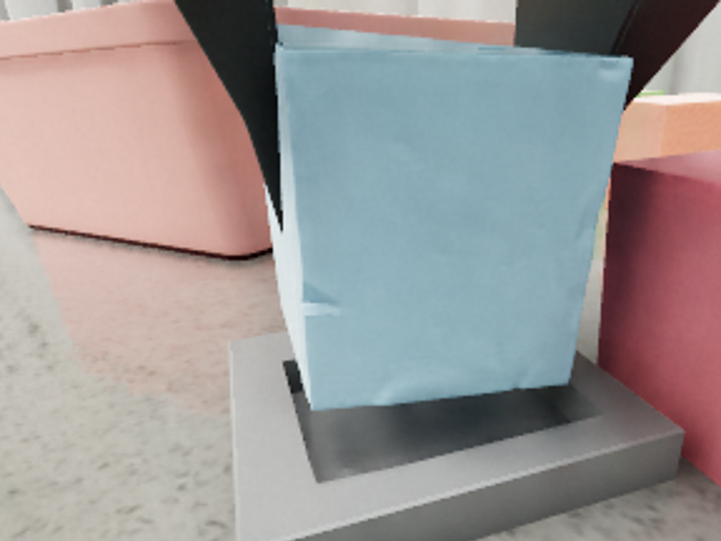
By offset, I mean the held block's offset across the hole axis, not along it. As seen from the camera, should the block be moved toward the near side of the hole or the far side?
near

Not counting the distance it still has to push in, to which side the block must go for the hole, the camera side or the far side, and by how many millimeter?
To the camera side, 10.1 mm.

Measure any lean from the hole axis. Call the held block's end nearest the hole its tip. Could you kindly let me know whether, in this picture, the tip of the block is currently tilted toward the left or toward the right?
The tip is tilted toward the left.

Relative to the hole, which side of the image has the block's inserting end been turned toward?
Left

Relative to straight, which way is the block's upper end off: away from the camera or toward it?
Its upper end is off toward the camera.

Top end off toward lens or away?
toward

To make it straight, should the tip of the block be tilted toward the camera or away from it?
The tip should be tilted 2° toward the camera.

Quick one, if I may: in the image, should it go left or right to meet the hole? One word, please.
right
